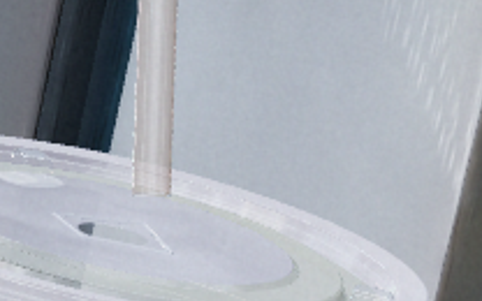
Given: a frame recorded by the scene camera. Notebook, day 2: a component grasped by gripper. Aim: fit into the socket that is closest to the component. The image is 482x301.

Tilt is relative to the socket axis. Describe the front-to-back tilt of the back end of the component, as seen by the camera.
Leaning away from the camera

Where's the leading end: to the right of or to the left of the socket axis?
right

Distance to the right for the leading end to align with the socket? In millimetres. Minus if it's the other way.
-3

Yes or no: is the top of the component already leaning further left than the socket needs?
yes

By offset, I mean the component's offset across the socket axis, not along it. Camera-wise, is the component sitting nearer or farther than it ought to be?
nearer

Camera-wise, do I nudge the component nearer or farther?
farther
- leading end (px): (151, 195)
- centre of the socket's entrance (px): (122, 231)
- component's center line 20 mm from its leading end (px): (155, 62)
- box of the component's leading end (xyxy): [131, 194, 171, 197]
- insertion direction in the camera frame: [-0.21, 0.95, 0.22]
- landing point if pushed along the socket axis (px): (141, 243)
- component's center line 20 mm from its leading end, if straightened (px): (178, 67)
